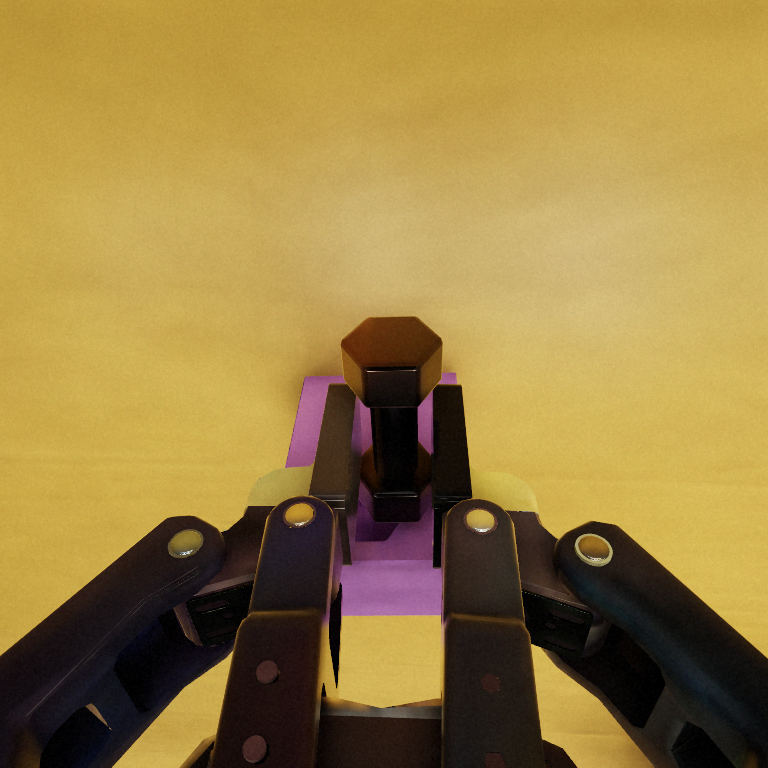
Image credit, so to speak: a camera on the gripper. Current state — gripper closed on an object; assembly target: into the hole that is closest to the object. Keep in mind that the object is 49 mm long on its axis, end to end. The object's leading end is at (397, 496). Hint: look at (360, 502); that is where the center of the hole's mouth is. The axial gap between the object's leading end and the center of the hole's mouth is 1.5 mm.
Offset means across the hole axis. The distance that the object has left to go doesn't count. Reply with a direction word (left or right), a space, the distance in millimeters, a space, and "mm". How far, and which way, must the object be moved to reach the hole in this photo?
left 10 mm
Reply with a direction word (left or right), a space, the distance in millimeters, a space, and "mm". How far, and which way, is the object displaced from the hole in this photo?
right 10 mm
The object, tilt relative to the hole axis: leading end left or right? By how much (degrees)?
Left, 1 degree
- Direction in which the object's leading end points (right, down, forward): [0.04, 0.78, 0.62]
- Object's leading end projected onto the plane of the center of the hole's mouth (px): (397, 500)
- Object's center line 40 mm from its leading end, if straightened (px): (389, 374)
